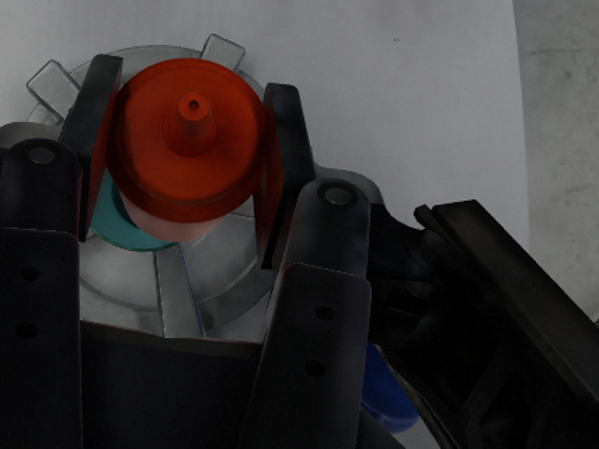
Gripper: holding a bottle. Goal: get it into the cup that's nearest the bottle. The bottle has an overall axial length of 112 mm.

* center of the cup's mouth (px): (143, 179)
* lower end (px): (176, 188)
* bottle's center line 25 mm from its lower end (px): (178, 178)
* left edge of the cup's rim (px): (74, 178)
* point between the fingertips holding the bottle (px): (190, 109)
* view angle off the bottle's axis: 7 degrees
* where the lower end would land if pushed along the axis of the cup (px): (176, 190)
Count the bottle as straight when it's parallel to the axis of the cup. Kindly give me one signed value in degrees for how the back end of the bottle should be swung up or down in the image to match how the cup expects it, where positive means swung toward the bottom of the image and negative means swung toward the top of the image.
+4°
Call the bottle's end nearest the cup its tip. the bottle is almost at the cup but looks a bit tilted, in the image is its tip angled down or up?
its tip is angled down.
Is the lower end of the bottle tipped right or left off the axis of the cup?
left
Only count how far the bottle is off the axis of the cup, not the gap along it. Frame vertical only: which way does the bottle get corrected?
Toward the top
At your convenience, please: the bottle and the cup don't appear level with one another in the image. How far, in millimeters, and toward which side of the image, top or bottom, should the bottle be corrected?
Toward the top, 3 mm
